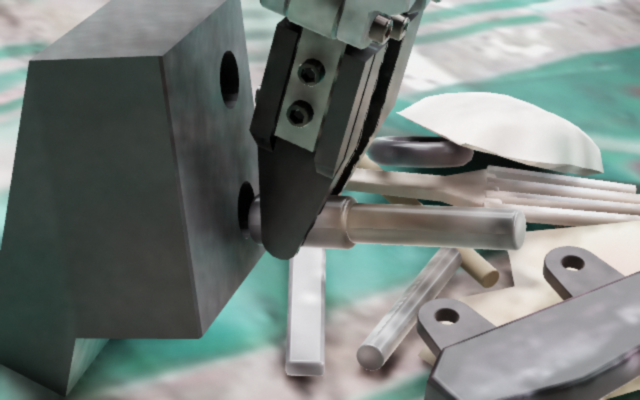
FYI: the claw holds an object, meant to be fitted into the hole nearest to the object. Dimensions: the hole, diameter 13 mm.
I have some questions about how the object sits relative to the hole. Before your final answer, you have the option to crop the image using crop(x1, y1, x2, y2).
crop(210, 60, 460, 310)
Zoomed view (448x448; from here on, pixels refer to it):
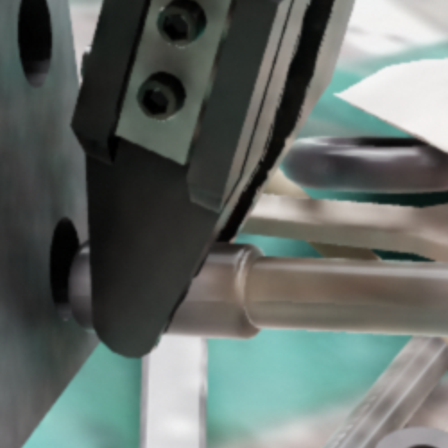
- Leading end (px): [85, 284]
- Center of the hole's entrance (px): [65, 268]
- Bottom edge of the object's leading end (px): [83, 332]
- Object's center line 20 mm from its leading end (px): [232, 290]
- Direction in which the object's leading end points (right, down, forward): [-0.92, -0.04, 0.39]
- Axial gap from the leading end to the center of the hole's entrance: 2 mm
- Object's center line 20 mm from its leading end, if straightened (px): [239, 282]
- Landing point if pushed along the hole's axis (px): [68, 284]

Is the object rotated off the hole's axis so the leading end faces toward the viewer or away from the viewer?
Away

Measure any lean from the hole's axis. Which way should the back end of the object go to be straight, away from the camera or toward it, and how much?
Away from the camera, 7 degrees.

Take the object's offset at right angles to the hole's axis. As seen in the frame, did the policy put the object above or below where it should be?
Below

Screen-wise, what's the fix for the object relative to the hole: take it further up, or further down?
Take it further up on the screen.

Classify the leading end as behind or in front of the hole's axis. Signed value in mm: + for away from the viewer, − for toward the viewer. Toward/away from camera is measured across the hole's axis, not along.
+1
